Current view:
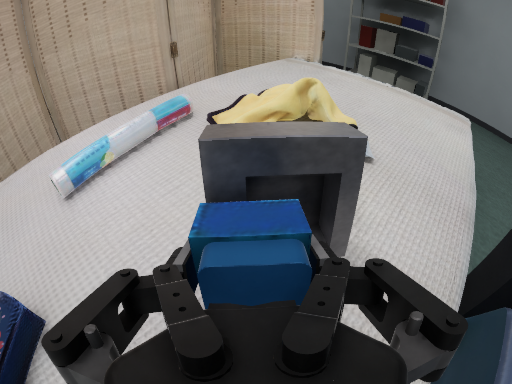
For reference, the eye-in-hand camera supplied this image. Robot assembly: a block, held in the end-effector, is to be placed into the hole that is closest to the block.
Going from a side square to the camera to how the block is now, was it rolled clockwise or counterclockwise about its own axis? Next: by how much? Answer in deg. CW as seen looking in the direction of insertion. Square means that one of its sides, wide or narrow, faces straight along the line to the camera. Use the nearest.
1° counterclockwise
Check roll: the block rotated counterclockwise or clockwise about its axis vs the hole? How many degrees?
0°
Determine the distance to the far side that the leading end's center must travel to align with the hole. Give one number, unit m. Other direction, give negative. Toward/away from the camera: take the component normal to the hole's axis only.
-0.0059
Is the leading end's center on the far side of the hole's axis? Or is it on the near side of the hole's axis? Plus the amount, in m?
0.0059 m to the far side
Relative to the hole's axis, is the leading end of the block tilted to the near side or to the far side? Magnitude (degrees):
3° to the far side
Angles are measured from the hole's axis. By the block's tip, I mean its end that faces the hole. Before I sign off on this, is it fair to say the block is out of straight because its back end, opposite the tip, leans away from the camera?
No
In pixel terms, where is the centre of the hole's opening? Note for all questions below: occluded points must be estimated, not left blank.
(293, 217)
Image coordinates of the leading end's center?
(250, 242)
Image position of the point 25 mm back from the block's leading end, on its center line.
(251, 266)
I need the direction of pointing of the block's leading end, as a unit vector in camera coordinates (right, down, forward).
[-0.04, -0.42, 0.91]
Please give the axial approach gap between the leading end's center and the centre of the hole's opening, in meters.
0.0112
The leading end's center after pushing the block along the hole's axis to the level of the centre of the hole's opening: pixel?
(250, 232)
